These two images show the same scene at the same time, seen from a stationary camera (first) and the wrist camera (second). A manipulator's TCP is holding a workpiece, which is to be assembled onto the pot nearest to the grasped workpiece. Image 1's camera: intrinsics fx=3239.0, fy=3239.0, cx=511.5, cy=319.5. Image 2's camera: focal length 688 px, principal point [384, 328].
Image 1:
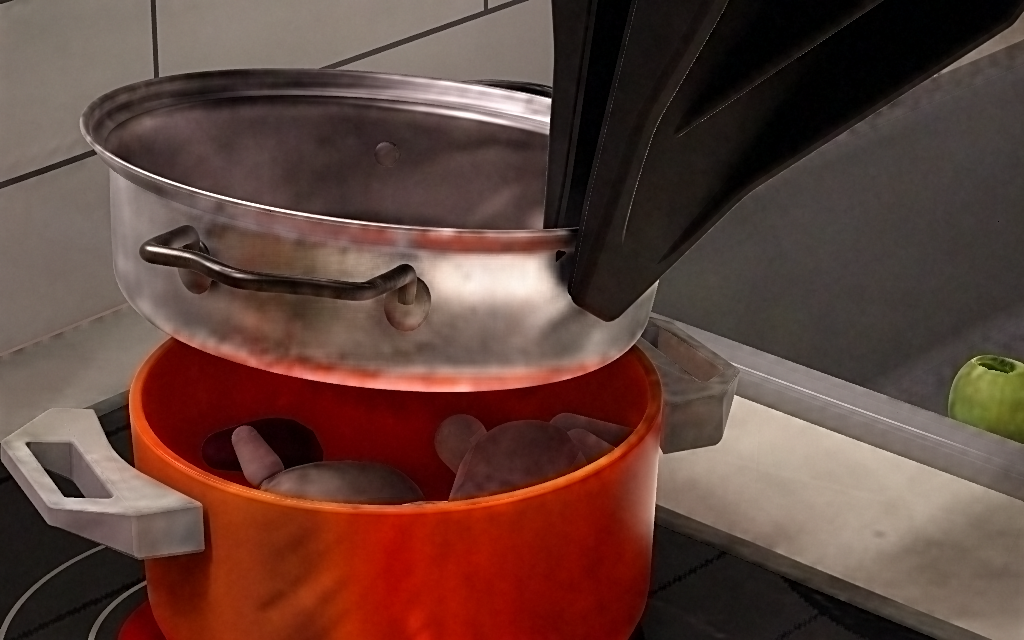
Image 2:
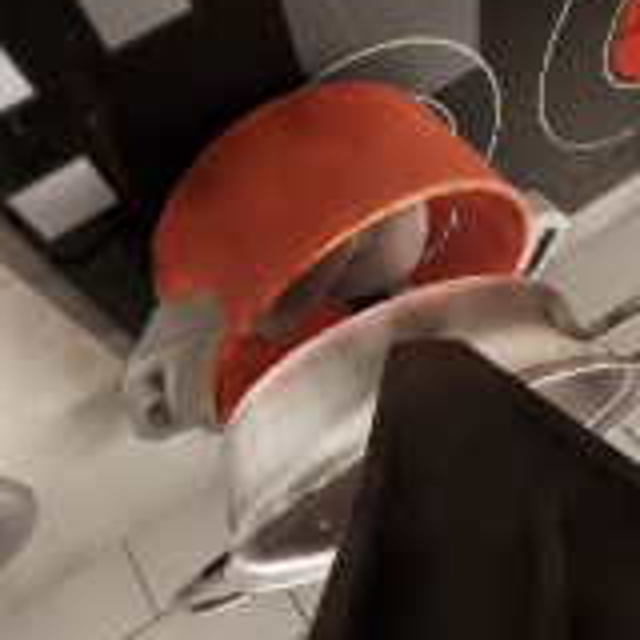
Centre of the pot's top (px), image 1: [396, 386]
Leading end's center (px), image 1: [377, 317]
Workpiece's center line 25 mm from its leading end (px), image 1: [393, 164]
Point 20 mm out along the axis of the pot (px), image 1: [394, 268]
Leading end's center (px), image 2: [393, 377]
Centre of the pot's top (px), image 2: [385, 328]
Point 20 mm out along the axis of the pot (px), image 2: [435, 396]
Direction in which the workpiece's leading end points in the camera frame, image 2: [-0.40, -0.81, 0.43]
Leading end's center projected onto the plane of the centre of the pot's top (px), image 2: [374, 352]
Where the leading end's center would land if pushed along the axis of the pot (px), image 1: [378, 363]

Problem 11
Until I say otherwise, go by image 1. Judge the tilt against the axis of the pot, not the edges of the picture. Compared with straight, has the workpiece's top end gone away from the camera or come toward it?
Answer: Away

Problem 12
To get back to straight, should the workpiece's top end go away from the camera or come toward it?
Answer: Toward

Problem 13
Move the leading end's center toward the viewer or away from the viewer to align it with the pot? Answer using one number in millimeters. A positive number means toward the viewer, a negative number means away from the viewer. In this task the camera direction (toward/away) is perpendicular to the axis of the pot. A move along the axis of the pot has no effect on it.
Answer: 8.5

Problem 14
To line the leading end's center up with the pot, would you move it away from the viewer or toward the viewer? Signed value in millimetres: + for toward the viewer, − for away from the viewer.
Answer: 8.5

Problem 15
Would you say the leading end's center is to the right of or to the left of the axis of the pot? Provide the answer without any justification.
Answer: Left

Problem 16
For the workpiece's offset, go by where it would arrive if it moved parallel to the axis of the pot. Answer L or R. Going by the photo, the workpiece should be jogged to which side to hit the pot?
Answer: R

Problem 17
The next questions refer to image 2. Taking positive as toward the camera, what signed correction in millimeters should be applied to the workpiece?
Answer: +7.3 mm

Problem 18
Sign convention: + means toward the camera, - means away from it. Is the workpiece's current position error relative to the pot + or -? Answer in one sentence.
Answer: The error is -.

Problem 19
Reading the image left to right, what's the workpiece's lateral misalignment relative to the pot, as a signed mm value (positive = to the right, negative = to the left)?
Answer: -5.2 mm

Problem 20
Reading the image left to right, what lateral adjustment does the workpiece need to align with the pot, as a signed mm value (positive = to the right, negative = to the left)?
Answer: +5.2 mm
